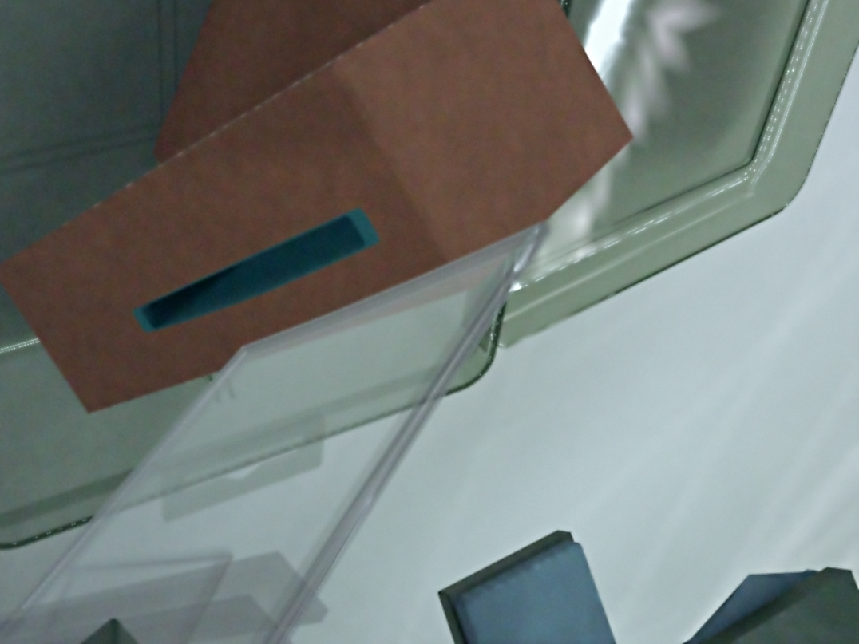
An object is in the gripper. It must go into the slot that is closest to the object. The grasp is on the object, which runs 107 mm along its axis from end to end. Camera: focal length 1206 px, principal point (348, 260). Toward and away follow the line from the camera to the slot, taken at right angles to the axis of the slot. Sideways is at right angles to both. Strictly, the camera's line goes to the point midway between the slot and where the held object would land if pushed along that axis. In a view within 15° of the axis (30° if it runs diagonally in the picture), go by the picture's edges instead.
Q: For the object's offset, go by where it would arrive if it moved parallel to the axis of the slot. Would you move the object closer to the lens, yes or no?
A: No
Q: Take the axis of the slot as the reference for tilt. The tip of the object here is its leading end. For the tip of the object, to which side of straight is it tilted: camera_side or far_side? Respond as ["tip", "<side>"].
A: ["tip", "far_side"]
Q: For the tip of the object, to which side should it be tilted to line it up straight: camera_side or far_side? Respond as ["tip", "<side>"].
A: ["tip", "camera_side"]
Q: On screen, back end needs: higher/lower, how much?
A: Higher, 9°
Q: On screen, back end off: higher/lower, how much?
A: Lower, 9°
